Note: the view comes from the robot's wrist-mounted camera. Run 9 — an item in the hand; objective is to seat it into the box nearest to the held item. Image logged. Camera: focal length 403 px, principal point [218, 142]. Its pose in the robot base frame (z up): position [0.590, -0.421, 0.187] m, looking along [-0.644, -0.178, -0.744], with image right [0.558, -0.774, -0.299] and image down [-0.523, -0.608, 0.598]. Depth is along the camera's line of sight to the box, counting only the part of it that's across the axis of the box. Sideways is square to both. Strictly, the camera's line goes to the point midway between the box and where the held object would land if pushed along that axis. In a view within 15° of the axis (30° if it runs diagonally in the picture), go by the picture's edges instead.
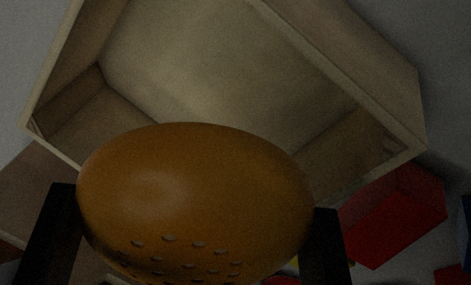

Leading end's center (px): [195, 205]
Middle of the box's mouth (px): [184, 135]
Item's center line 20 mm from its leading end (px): [190, 264]
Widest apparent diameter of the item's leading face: 236 px
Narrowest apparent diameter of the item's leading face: 142 px
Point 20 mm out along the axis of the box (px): [165, 165]
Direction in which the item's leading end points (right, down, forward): [0.04, -0.71, 0.70]
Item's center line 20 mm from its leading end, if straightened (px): [171, 257]
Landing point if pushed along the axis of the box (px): [233, 125]
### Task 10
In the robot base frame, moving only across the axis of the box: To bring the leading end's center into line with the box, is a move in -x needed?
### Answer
Yes
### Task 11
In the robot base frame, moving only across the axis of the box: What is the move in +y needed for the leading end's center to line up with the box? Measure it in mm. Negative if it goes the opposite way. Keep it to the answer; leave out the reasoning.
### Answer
+12
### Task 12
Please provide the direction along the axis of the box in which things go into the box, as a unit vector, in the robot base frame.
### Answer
[0.00, 0.00, -1.00]
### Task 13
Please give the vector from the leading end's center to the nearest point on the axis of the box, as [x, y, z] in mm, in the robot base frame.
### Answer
[-20.3, 11.7, 0.0]
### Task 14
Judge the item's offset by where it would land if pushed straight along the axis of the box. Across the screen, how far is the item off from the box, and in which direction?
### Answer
16 mm to the right
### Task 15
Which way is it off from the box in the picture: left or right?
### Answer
Right
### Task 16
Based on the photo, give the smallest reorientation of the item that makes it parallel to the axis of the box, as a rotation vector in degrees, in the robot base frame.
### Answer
[-16, -3, 0]
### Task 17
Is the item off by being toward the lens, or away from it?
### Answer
Toward the lens, 17 mm.
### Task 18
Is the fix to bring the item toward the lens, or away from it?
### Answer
Away from the lens, 17 mm.
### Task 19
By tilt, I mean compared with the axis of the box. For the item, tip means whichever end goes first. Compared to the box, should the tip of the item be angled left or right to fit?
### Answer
Right.
